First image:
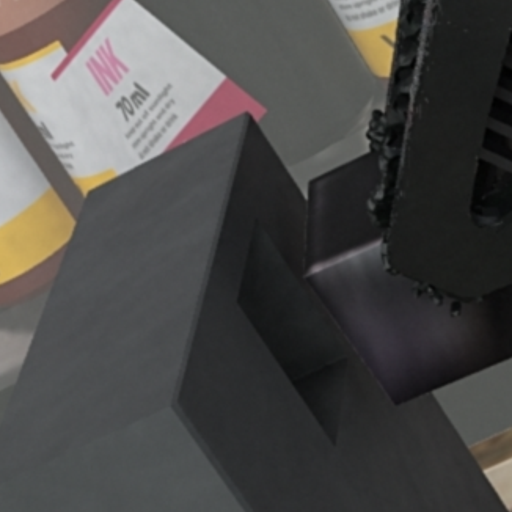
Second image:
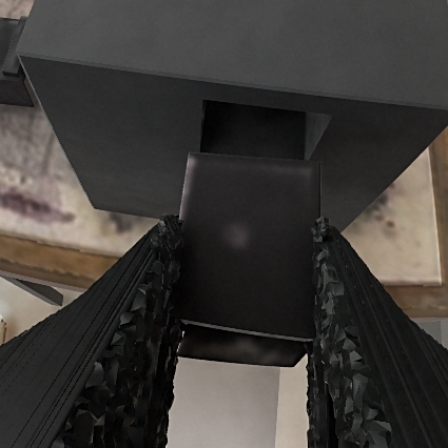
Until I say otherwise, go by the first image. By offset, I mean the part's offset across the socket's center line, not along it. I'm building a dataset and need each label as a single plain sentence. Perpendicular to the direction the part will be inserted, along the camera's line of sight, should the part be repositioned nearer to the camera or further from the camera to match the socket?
It should be repositioned further from the camera.

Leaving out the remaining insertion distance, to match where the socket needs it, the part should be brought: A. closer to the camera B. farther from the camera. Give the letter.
B

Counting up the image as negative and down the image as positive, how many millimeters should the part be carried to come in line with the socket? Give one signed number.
+1.6 mm
